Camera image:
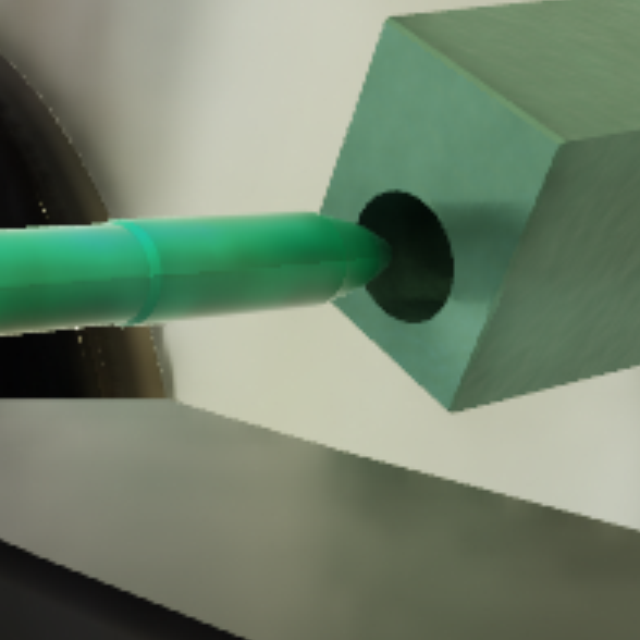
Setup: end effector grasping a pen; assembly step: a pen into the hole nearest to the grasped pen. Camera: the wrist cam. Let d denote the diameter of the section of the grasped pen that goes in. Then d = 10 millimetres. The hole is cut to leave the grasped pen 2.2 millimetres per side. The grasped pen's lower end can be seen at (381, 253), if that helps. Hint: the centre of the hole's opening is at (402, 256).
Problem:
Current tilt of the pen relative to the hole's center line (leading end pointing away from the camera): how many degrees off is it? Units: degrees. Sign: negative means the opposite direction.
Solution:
+13

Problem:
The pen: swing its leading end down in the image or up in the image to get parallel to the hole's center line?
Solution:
up
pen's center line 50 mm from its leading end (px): (59, 277)
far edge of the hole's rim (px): (356, 265)
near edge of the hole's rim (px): (451, 247)
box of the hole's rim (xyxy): [354, 190, 453, 323]
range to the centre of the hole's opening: 18.9 cm
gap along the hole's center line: 1.2 mm
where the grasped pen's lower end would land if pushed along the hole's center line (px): (389, 251)
